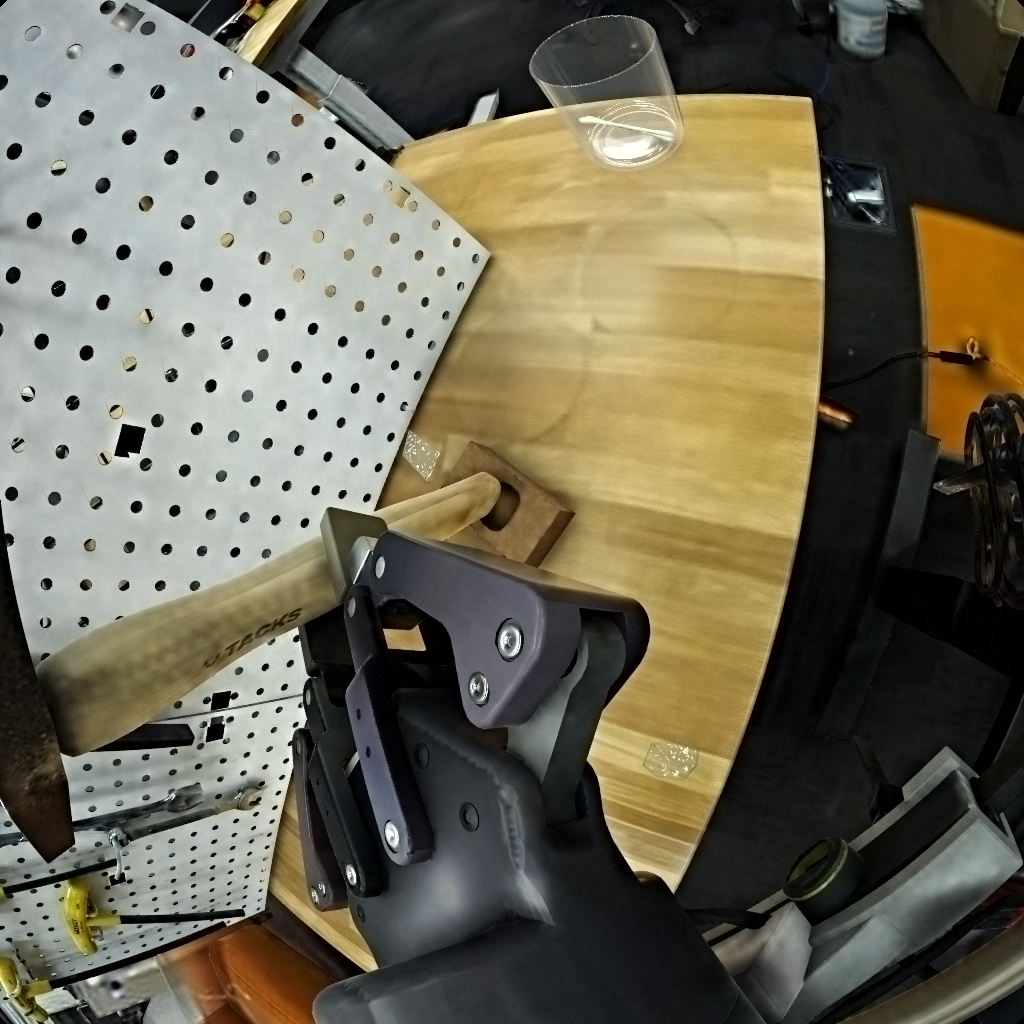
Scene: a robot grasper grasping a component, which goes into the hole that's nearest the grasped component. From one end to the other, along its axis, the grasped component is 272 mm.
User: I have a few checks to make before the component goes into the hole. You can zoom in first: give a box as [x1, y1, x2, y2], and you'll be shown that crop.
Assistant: [370, 370, 560, 560]
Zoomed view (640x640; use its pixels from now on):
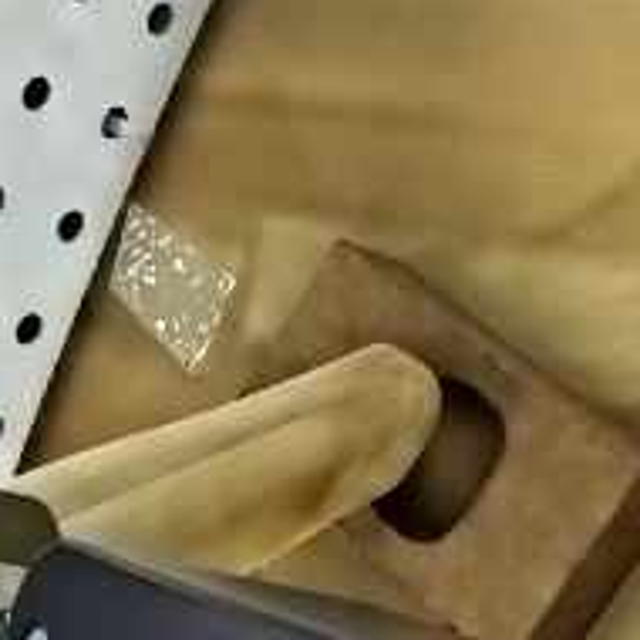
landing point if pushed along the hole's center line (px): (413, 426)
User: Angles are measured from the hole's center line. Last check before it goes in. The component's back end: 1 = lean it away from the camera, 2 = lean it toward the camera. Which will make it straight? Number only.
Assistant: 1
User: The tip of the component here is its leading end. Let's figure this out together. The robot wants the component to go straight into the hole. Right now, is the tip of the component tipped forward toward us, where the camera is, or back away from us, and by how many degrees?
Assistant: Back away from us, 14 degrees.
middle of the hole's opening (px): (434, 460)
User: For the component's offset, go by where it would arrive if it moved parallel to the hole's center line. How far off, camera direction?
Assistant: 6 mm too far from the camera.
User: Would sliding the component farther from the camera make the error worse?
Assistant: Yes
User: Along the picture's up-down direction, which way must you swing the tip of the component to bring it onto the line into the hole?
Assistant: Downward
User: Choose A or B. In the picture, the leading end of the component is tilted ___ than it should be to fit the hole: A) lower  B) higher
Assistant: B
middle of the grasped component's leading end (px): (379, 419)
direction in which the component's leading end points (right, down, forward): [0.28, -0.19, 0.94]
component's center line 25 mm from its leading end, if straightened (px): (300, 403)
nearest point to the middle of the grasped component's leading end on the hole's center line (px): (400, 454)
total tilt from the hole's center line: 19 degrees
